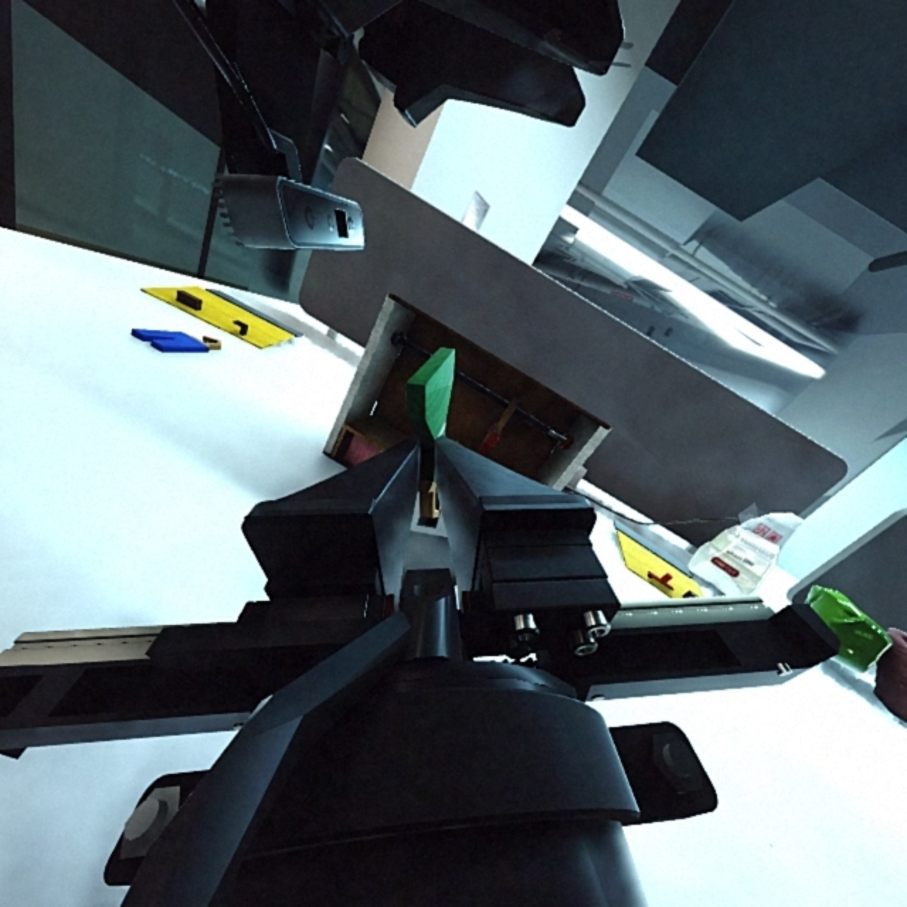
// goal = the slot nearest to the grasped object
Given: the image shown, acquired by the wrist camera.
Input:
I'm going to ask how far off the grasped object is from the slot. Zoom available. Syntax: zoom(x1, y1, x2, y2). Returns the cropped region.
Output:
zoom(330, 400, 540, 610)
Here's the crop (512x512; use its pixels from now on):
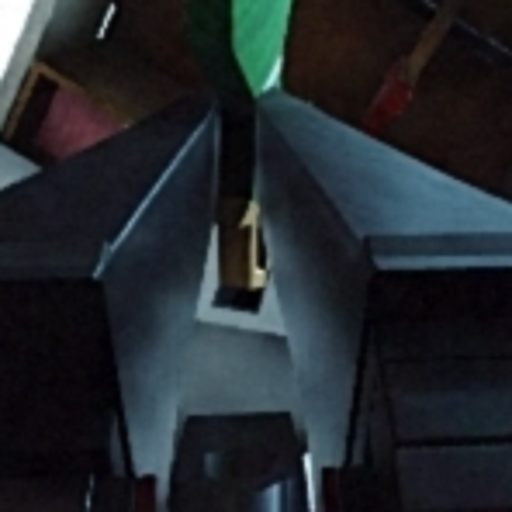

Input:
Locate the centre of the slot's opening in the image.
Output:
x=249, y=266

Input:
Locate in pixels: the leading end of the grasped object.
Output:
x=249, y=284

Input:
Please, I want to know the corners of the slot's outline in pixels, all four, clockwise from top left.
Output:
x=242, y=228, x=280, y=234, x=256, y=309, x=214, y=301

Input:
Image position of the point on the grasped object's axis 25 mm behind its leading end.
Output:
x=250, y=200

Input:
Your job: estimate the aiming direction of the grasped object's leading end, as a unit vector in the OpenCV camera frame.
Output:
[-0.05, 0.81, 0.58]

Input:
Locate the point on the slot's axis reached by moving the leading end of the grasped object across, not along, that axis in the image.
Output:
x=249, y=249

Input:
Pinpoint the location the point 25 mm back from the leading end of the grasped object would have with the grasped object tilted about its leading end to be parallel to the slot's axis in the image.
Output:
x=250, y=199

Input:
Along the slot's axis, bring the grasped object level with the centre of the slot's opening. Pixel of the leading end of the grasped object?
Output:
x=249, y=301

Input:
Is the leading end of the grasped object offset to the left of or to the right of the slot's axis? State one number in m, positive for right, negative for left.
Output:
0.0002

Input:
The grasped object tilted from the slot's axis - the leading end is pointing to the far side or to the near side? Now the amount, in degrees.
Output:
1° to the far side

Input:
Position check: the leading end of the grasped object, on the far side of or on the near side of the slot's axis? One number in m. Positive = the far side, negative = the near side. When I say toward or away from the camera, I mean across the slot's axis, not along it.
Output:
-0.0112

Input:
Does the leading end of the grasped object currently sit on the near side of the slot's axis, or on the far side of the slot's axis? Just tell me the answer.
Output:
near side

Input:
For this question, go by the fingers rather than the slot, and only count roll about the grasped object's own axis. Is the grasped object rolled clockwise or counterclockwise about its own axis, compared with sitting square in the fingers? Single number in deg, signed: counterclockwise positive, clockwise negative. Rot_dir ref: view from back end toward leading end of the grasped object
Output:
-17
